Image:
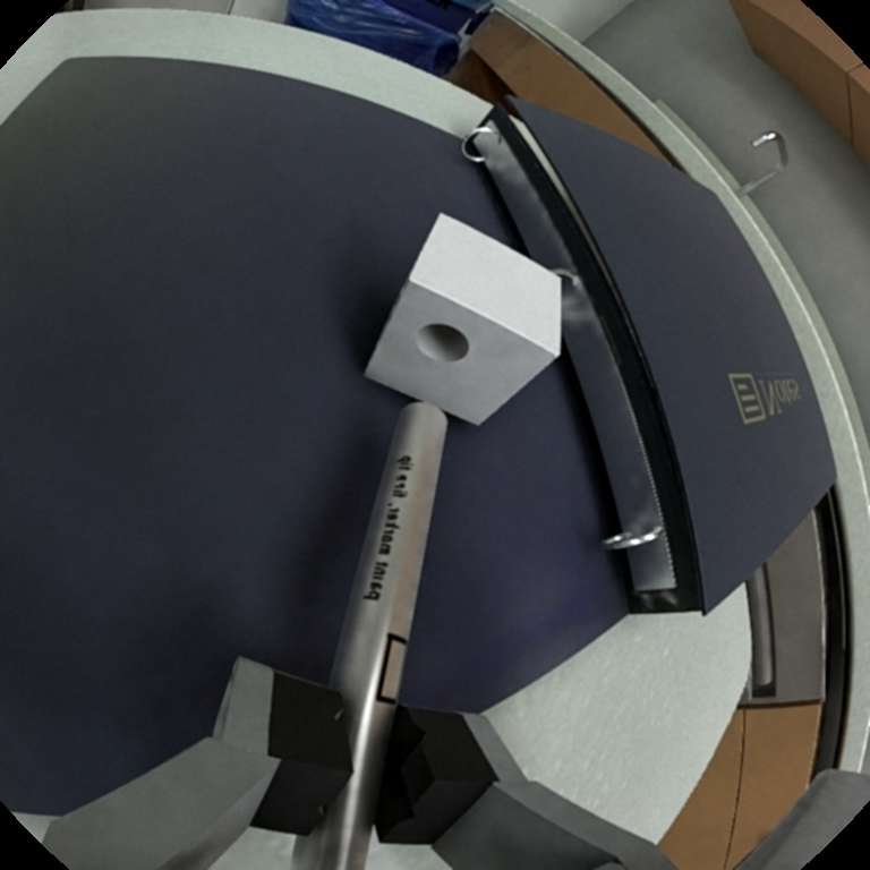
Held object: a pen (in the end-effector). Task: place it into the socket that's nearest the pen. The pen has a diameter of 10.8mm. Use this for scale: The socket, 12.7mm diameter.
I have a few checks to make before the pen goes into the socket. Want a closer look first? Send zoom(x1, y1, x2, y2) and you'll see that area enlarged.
zoom(320, 250, 680, 610)
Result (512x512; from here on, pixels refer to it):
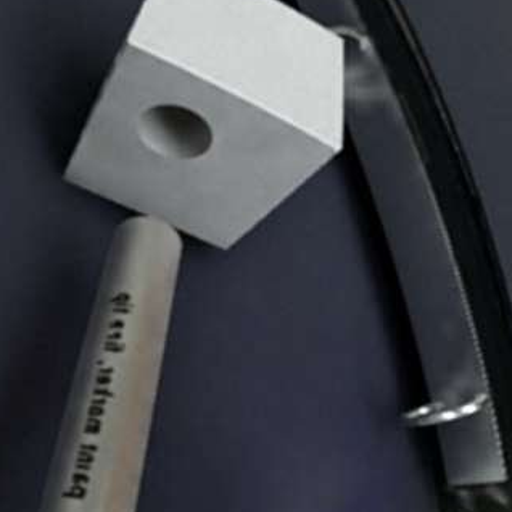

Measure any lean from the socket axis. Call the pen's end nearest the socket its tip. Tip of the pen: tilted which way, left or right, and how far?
2.1° to the left

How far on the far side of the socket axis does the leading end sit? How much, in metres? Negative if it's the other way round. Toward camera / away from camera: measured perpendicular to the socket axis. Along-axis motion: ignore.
0.0075

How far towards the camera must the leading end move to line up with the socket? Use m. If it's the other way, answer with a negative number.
0.0075

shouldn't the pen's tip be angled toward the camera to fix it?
yes

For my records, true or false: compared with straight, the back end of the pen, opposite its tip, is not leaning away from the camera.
True
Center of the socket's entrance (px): x=174, y=133
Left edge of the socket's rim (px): x=137, y=122
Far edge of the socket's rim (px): x=167, y=156
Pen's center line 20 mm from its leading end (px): x=124, y=342
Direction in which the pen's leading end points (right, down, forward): [0.14, -0.73, 0.66]
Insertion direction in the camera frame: [0.22, -0.84, 0.49]
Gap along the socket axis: 0.0162 m
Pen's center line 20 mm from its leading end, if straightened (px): x=115, y=353
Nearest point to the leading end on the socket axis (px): x=151, y=211
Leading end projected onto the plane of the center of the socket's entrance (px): x=170, y=161
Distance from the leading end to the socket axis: 0.0075 m
